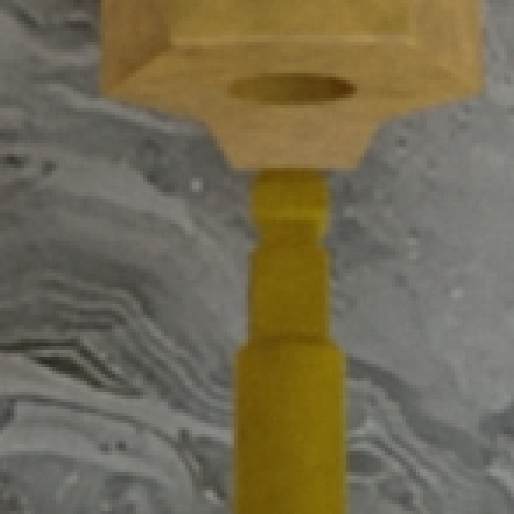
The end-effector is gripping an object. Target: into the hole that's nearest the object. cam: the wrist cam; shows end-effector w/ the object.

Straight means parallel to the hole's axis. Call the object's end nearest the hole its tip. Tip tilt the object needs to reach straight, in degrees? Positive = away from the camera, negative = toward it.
-16°
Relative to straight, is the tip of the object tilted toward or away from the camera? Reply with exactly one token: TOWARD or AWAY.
AWAY
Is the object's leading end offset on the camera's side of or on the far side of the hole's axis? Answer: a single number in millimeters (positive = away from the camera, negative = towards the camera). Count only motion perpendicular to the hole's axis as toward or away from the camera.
3.1
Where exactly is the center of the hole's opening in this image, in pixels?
[291, 90]
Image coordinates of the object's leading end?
[289, 177]
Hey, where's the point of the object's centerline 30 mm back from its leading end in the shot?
[289, 437]
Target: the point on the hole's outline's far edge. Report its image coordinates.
[291, 104]
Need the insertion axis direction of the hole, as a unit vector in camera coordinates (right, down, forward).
[-0.01, -0.99, -0.12]
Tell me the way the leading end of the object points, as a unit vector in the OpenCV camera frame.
[0.00, -0.99, 0.16]
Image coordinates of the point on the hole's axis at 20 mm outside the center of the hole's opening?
[292, 265]
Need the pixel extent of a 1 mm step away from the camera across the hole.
2.1
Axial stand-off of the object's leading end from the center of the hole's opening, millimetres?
9.6 mm
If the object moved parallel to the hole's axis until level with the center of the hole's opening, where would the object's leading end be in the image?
[288, 96]
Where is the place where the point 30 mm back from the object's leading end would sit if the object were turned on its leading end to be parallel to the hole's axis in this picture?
[290, 436]
